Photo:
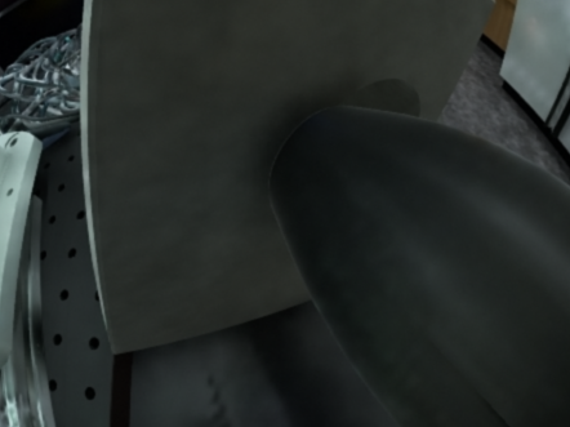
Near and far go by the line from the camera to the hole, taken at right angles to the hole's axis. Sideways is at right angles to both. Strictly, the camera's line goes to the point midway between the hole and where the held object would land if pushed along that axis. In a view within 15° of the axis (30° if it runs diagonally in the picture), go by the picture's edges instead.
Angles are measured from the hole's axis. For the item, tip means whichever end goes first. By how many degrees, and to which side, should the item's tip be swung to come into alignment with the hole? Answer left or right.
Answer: 10 degrees, right
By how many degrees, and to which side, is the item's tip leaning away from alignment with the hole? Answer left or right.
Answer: 10 degrees, left
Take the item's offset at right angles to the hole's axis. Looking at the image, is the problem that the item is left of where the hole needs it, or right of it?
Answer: It's left of it.
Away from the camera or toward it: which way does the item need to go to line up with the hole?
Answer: away
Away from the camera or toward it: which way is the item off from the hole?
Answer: toward
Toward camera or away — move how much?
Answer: 15.5 mm away from the camera.
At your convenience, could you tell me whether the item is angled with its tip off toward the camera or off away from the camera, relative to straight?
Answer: Away
